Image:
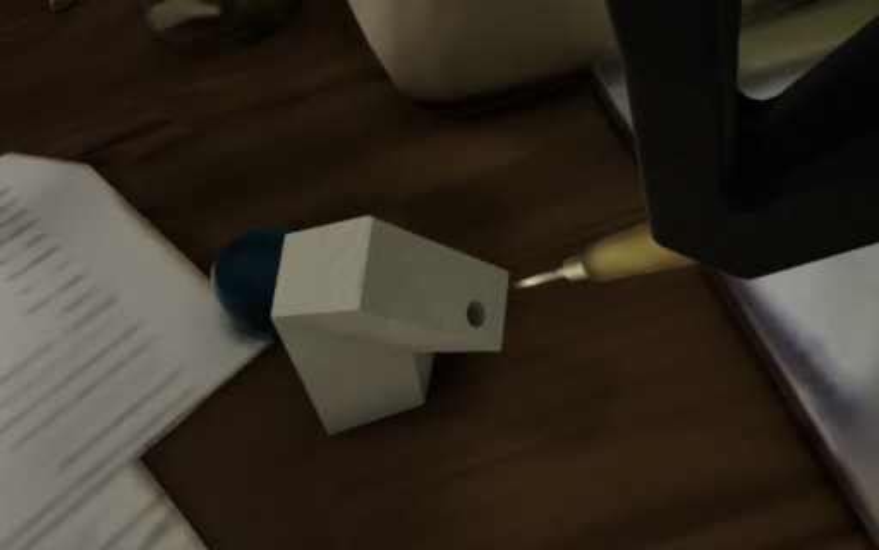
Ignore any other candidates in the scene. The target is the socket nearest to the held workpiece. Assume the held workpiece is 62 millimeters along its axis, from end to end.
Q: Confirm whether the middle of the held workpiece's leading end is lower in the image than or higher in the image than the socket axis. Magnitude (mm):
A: higher, 5 mm

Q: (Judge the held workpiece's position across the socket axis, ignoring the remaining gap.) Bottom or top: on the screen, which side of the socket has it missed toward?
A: top

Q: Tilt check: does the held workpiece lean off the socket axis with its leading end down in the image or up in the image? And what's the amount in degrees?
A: down, 7 degrees

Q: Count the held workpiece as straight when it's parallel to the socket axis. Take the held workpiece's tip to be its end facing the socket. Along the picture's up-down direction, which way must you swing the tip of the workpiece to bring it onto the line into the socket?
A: Upward

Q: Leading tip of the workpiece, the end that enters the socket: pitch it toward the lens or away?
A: Toward the lens

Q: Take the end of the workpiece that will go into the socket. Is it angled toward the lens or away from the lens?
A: Away from the lens

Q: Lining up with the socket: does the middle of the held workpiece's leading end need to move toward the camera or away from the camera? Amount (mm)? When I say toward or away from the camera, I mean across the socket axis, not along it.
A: away, 5 mm

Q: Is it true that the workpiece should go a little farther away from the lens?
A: Yes

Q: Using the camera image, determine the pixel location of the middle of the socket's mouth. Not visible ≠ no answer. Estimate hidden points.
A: (476, 314)

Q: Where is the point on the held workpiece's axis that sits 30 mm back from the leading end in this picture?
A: (633, 251)

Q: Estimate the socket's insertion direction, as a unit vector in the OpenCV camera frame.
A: [-0.70, 0.09, 0.71]

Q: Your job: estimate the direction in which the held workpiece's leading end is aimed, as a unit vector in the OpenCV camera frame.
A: [-0.57, 0.20, 0.79]

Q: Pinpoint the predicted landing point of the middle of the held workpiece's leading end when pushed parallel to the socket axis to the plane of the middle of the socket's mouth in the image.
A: (457, 293)
